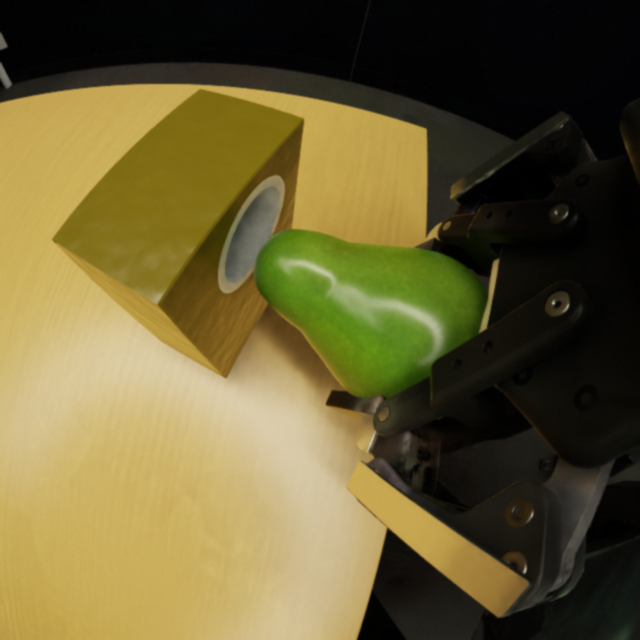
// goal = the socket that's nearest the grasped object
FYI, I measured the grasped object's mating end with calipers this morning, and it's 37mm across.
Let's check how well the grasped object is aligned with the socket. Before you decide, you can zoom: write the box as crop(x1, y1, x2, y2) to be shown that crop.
crop(170, 50, 560, 440)
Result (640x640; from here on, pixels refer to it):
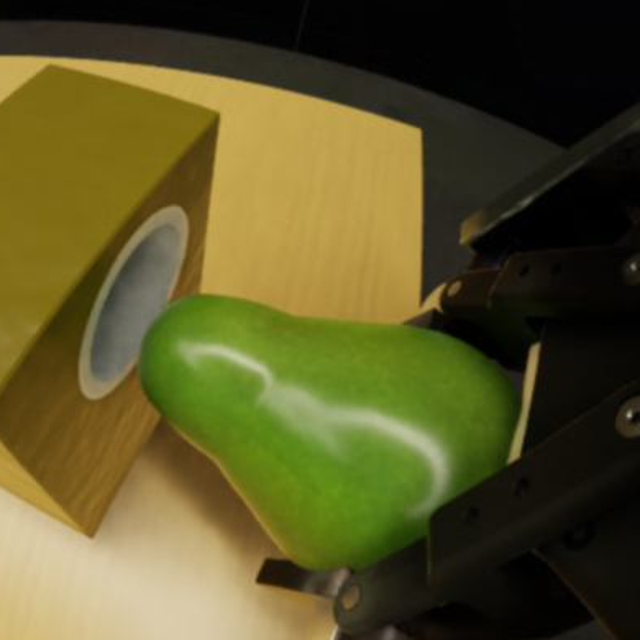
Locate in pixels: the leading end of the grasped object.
(148, 331)
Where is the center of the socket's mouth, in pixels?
(137, 304)
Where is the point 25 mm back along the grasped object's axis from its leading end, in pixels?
(244, 383)
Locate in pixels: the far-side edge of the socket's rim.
(158, 315)
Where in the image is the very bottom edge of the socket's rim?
(101, 382)
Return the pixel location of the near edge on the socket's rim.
(109, 289)
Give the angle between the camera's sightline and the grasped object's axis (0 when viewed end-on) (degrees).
80°
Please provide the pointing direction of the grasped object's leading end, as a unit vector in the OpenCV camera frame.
[-0.88, -0.47, -0.08]
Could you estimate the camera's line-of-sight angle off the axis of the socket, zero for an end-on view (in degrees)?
72°
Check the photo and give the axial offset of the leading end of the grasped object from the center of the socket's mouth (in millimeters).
4 mm
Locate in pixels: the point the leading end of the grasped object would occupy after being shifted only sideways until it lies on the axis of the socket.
(153, 311)
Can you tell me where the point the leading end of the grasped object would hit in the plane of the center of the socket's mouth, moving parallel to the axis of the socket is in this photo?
(133, 324)
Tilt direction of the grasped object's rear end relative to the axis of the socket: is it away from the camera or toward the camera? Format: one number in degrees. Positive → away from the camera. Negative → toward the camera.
6
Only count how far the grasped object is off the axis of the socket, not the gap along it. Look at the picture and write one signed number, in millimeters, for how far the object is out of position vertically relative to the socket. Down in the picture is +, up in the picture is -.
+5 mm
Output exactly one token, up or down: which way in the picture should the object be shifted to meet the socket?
up
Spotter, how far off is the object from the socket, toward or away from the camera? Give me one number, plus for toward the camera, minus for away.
-3 mm
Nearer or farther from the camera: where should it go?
nearer
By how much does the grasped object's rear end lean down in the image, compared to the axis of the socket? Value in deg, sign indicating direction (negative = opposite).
3
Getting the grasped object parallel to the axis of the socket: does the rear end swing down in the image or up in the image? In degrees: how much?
up, 3°
